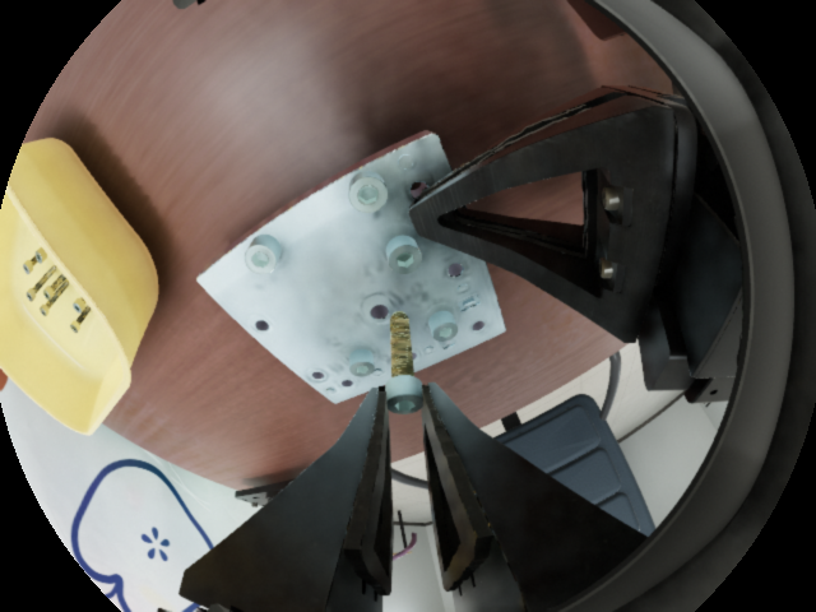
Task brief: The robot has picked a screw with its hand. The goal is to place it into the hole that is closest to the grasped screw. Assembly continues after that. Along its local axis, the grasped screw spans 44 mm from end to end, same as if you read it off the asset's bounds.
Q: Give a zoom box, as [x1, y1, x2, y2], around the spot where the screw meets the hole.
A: [320, 250, 450, 380]
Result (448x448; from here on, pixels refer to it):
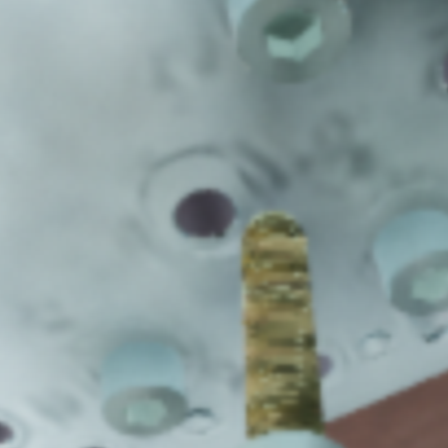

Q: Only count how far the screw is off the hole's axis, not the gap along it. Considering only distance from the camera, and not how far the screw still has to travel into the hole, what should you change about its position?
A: Move it farther from the camera

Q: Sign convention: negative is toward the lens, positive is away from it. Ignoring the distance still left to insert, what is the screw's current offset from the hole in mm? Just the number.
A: -2.3

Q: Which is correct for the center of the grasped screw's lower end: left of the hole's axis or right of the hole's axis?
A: Right

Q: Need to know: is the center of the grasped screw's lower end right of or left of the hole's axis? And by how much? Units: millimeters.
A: 8.1 mm right

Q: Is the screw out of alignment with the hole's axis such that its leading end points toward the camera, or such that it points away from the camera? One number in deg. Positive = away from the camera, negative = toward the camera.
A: 1

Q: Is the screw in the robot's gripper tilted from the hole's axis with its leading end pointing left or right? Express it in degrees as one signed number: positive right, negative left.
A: 6

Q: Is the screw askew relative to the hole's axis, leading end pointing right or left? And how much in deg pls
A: 6° right
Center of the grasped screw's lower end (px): [274, 228]
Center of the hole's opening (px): [205, 215]
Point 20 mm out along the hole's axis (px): [223, 326]
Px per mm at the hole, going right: 7.7
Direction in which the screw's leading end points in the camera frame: [-0.06, -0.63, 0.78]

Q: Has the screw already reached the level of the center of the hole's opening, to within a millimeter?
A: No
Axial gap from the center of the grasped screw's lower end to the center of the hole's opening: 7.7 mm
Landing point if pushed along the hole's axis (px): [265, 190]
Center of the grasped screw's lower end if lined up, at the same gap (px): [211, 255]
